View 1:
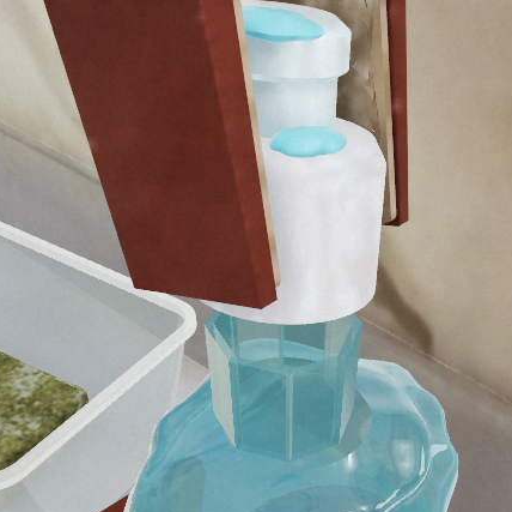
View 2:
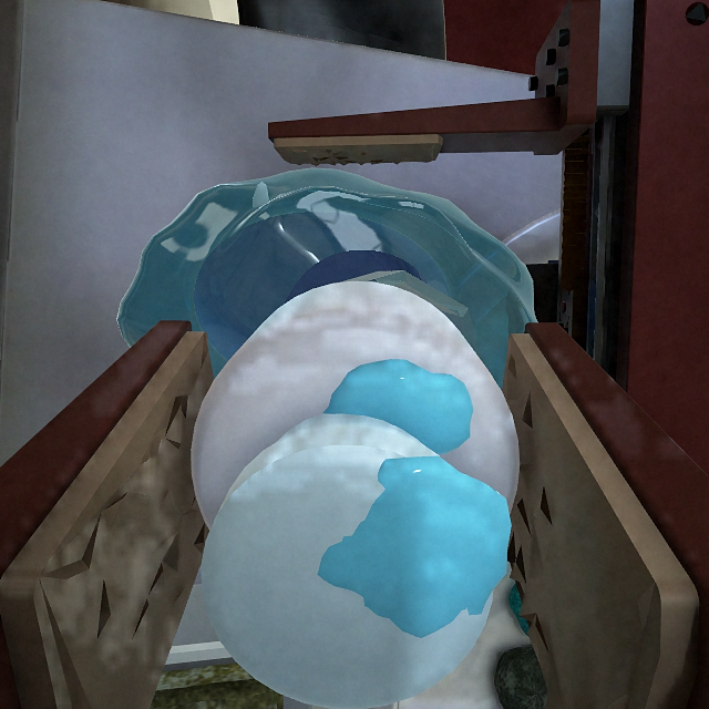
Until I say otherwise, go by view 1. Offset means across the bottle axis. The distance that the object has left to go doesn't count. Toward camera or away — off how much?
6.4 mm away from the camera.

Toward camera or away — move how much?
6.4 mm toward the camera.

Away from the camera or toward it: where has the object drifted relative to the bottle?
Away from it

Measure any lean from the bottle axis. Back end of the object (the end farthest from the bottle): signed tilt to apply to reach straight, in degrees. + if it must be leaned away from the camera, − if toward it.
-10°

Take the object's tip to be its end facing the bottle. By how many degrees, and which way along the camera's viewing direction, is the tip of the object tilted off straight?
10° toward the camera

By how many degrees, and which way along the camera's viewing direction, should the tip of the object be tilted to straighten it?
10° away from the camera
